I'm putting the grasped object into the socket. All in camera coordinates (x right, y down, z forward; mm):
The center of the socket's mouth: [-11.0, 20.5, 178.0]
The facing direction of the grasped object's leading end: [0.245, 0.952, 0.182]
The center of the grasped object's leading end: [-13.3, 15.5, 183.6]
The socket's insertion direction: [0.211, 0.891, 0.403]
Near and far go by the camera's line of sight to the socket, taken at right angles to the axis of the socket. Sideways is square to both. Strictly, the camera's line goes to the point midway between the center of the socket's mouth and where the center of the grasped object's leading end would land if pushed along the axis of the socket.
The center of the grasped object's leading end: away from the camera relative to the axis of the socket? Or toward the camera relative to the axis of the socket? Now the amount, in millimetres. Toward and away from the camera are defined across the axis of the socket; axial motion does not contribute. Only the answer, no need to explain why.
7.4 mm away
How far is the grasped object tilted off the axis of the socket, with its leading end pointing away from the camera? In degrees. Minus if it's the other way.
-13
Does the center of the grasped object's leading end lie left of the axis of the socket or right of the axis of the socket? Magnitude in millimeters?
0.4 mm left
